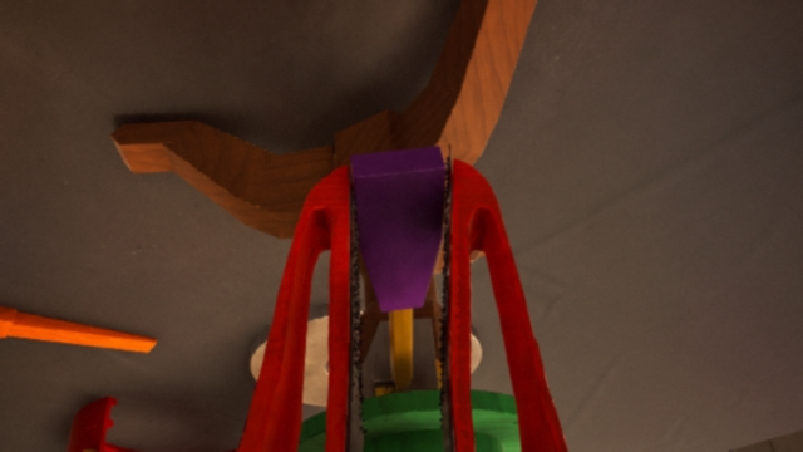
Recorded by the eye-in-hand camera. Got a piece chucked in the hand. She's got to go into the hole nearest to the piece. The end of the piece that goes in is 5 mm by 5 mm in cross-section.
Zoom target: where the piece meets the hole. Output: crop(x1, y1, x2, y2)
crop(350, 300, 480, 430)
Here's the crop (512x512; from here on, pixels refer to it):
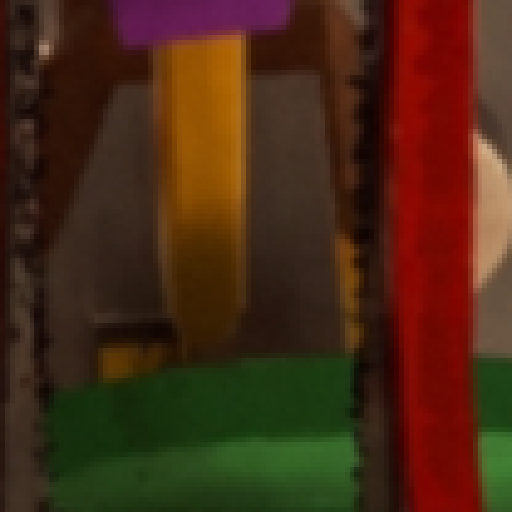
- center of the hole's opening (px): (143, 361)
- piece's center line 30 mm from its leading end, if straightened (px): (207, 102)
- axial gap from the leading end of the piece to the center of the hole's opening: 2.5 mm
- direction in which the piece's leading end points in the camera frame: [0.01, 0.68, 0.74]

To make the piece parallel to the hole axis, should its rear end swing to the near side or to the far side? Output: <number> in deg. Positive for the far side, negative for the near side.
-8

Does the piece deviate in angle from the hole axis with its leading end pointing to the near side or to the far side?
near side

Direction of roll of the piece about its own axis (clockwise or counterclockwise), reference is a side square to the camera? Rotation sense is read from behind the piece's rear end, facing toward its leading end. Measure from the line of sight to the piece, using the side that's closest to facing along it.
counterclockwise

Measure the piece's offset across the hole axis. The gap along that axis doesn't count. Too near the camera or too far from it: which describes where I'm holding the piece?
Too far from it.

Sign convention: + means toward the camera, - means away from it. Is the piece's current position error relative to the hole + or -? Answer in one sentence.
The error is -.
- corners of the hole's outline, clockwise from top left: (95, 320), (185, 314), (192, 402), (100, 408)

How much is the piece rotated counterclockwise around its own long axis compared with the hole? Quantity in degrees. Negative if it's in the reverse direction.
4
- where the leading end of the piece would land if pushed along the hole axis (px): (203, 330)

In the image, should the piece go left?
Yes
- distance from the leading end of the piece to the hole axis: 4.4 mm
